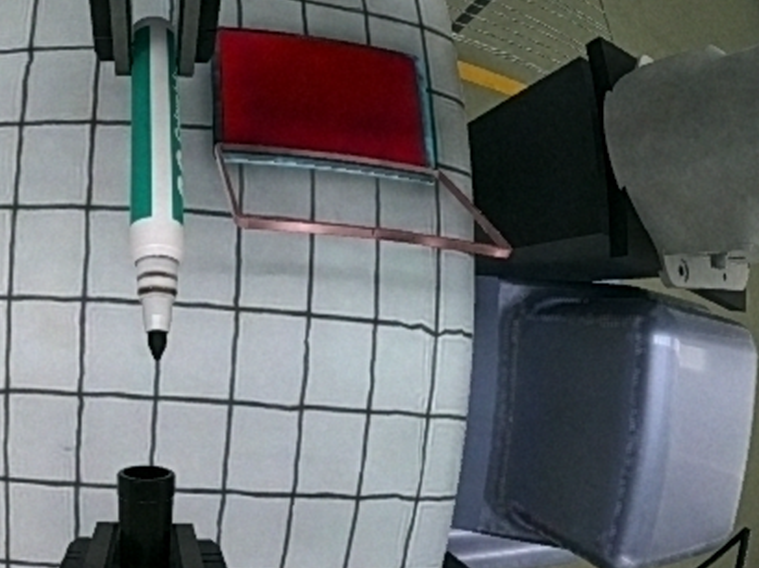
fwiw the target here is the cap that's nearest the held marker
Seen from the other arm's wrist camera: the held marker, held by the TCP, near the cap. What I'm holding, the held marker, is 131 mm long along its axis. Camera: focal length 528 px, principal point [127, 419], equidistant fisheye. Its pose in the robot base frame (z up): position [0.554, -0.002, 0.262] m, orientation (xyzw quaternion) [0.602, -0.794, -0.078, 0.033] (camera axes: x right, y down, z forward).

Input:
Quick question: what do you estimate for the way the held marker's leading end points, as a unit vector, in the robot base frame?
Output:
[-0.93, 0.26, 0.27]

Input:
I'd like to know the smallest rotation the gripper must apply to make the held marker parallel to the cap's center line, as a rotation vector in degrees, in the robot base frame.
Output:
[-5, -16, 0]

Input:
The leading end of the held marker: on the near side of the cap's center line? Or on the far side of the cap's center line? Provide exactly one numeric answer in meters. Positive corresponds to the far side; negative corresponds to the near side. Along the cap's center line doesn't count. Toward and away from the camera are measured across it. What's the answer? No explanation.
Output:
0.0079

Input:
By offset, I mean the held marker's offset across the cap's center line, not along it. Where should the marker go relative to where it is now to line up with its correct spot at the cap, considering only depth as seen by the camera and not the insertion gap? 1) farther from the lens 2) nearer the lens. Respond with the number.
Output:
2

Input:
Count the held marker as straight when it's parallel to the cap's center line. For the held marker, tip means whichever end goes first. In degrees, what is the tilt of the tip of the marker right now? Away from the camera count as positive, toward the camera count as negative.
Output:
-16°

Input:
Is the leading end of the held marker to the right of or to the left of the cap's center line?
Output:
right

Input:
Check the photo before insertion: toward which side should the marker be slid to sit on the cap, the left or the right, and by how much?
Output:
The left, 2.7 mm

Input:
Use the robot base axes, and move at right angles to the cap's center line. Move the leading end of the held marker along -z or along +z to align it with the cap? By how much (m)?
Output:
+z, 0.0078 m
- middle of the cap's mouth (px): [146, 472]
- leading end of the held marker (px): [157, 360]
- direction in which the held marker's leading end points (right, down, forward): [-0.01, 0.99, -0.11]
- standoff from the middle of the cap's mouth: 0.0303 m
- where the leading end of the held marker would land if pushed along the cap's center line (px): [155, 465]
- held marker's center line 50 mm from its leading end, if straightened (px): [158, 185]
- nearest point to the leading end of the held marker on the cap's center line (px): [147, 361]
